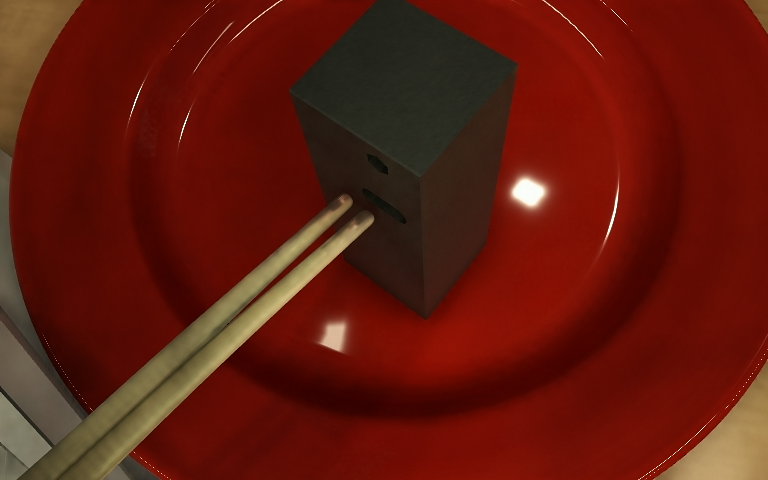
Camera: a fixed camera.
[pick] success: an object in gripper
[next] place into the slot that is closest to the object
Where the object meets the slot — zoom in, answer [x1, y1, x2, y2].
[200, 80, 420, 300]
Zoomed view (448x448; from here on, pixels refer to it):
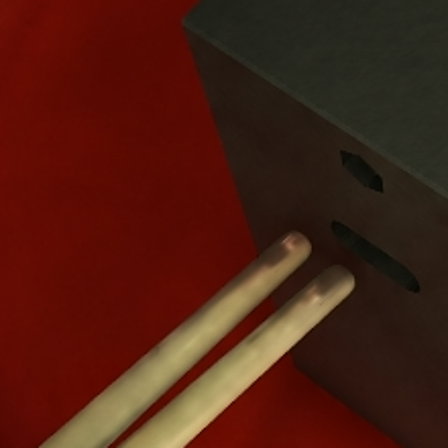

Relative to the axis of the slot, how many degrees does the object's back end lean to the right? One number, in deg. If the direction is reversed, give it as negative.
-6

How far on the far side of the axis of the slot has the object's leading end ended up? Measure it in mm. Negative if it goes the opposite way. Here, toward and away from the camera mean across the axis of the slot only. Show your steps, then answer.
Leading end at x=325, y=256, slot at x=374, y=256
Gap along the axis ≈ 3.0 mm
Pushed straight in, it lands at x=341, y=237
Its miss has a component of 7.5 px further from the camera
Scale that way ≈ 2.69 px/mm
Offset = 7.5 / 2.69 = 2.8 mm
Answer: 2.8

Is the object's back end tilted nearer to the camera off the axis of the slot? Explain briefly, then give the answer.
If it were straight, the object would be seen about 73° from end-on
It's seen about 67° from end-on
Its back end leans 73 - 67 = 6° nearer to the camera, so its leading end points further from the camera
Answer: yes

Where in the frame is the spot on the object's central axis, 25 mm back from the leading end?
x=167, y=398

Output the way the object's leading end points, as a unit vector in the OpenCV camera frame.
[0.67, -0.64, 0.39]

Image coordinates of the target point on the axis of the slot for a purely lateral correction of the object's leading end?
x=358, y=275
